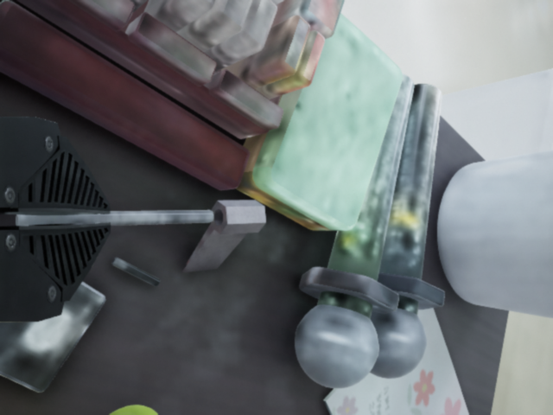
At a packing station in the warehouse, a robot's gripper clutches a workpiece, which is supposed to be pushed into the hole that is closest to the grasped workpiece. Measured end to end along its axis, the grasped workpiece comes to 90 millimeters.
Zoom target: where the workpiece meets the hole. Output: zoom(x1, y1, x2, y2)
zoom(150, 170, 250, 270)
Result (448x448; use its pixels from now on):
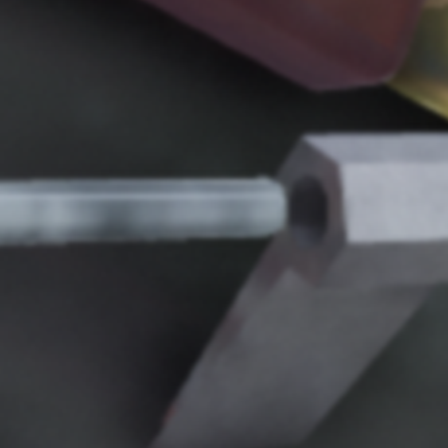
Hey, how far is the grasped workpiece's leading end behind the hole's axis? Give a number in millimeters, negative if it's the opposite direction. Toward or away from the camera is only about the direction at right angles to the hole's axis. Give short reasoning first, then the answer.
Leading end at (274, 206), hole at (307, 212)
Gap along the axis ≈ 6.5 mm
Pushed straight in, it lands at (322, 205)
Its miss has a component of 14.5 px toward the viewer
Scale that way ≈ 4.62 px/mm
Offset = 14.5 / 4.62 = 3.1 mm
Answer: -3.1
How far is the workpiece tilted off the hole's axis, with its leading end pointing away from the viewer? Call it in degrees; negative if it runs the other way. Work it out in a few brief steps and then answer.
If it were straight, the workpiece would be seen about 59° from end-on
It's seen about 58° from end-on
Its tail end leans 59 - 58 = 1° toward the viewer, so its leading end points away from the viewer
Answer: 1
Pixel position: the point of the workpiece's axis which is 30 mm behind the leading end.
(30, 212)
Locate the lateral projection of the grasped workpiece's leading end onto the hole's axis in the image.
(259, 213)
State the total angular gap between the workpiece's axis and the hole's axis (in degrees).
1°
